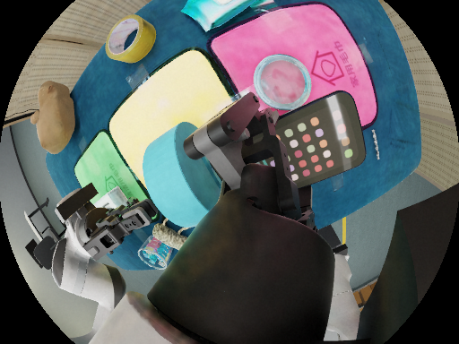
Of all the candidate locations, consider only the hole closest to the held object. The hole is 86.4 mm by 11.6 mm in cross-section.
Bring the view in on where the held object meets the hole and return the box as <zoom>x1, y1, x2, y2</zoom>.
<zoom>150, 80, 400, 330</zoom>
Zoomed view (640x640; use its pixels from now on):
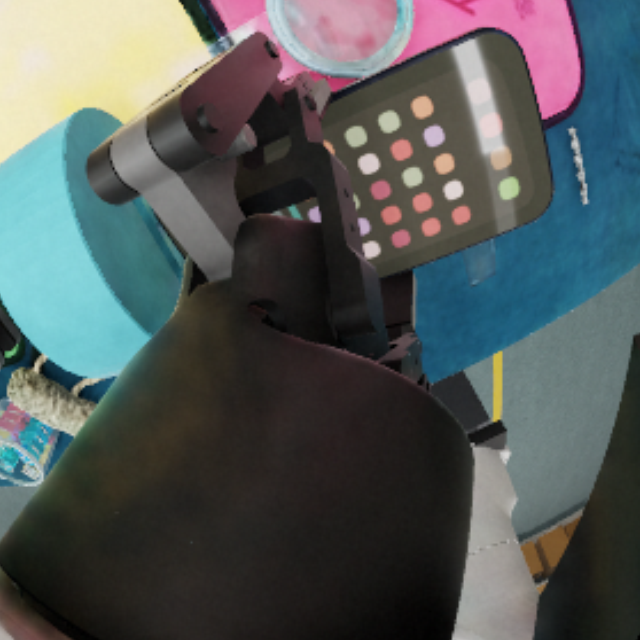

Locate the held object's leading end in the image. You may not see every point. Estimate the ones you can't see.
[190, 262]

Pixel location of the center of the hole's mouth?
[150, 223]

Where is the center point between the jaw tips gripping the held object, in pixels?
[356, 187]

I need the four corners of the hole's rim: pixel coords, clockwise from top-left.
[103, 151], [111, 146], [191, 285], [188, 296]

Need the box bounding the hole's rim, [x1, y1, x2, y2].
[103, 146, 191, 296]

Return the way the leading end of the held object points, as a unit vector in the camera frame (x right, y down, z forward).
[-0.80, 0.35, 0.49]

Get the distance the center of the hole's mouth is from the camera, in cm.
20.7 cm

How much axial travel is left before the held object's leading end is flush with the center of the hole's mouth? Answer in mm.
12.0 mm

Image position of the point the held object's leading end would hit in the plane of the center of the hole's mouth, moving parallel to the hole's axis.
[169, 271]

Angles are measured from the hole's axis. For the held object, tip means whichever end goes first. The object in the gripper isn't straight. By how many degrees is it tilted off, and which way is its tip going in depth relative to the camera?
15°, tip away from the camera

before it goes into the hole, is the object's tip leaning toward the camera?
no
